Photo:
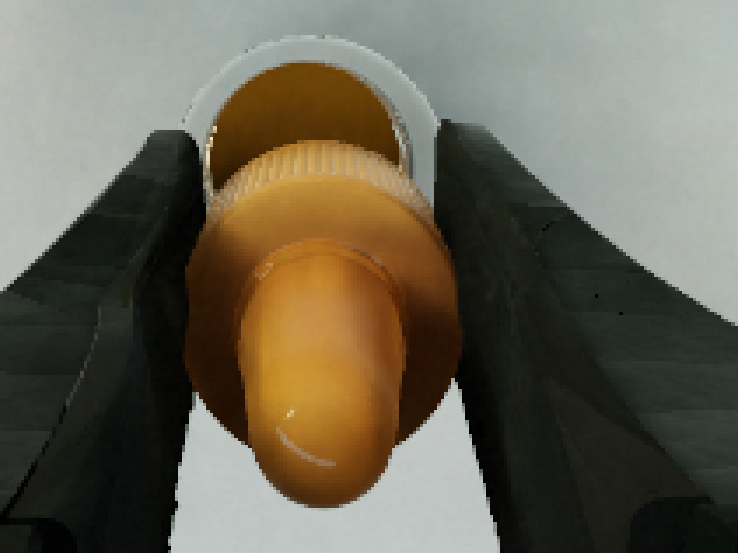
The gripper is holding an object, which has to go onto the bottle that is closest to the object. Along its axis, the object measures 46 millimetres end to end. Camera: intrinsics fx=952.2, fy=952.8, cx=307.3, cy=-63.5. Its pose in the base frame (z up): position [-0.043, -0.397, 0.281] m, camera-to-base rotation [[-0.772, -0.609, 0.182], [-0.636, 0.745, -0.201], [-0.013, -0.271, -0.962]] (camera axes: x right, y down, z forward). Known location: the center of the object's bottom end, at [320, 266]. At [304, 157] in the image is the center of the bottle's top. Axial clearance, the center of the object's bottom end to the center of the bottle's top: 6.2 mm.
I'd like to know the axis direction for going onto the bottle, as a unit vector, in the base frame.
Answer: [0.00, 0.00, -1.00]

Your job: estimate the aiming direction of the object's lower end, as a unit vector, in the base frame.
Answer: [0.15, -0.18, -0.97]

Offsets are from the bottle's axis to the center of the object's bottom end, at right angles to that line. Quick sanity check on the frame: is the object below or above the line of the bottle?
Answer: Below

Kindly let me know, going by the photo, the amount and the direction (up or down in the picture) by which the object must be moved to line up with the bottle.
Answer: Up, 13.4 mm

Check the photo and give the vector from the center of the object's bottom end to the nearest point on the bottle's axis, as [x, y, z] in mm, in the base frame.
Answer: [10.1, -9.0, 0.0]

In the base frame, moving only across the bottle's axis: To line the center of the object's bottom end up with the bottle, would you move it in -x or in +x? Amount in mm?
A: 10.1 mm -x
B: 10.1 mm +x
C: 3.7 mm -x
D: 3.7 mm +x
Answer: B

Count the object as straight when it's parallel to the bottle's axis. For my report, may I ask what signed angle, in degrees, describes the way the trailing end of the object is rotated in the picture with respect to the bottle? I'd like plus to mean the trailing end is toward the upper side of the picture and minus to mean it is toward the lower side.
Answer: -14°

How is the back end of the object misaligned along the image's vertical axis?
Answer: Tilted down

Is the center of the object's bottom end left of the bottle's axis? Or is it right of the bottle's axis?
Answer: right

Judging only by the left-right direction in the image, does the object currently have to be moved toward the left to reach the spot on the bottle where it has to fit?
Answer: Yes

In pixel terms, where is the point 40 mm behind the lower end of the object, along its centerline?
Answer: [322, 418]

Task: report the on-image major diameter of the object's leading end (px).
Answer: 255 px

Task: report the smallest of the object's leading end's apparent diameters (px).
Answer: 250 px

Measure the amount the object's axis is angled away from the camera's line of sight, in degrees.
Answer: 17°

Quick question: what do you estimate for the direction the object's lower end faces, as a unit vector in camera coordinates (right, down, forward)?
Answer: [0.01, 0.04, 1.00]

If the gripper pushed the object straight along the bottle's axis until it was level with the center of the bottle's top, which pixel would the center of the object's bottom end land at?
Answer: [320, 263]
